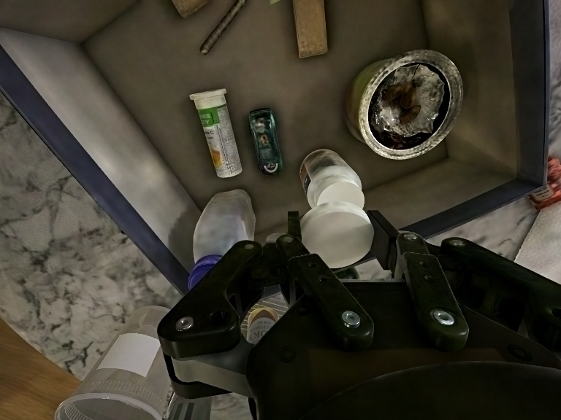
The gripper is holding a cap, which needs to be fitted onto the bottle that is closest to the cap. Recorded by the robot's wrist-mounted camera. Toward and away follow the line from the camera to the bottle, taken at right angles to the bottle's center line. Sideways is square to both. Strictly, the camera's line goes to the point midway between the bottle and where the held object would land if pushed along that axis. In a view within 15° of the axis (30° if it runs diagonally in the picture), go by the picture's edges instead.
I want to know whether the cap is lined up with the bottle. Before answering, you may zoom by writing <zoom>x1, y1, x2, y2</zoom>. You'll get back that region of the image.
<zoom>250, 140, 390, 280</zoom>
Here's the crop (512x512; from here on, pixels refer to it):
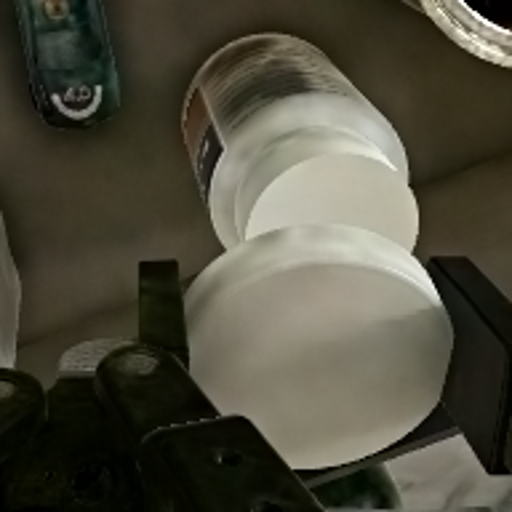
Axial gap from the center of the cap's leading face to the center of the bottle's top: 57 mm
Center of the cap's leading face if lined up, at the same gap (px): [407, 369]
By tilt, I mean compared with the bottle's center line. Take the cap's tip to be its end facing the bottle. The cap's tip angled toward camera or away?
toward
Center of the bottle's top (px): [332, 234]
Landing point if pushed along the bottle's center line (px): [251, 205]
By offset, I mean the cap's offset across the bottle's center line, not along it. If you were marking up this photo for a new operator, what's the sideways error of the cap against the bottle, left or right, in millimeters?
Left, 14 mm
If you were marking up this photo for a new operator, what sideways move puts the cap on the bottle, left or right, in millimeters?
Right, 14 mm
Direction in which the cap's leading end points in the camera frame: [0.00, -0.56, 0.83]
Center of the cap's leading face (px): [303, 334]
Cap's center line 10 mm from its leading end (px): [313, 372]
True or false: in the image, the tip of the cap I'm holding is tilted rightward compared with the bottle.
True
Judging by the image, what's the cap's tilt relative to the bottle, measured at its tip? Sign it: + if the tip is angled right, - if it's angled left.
5°
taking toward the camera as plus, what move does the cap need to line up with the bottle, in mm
-16 mm
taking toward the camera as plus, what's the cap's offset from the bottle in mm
+16 mm
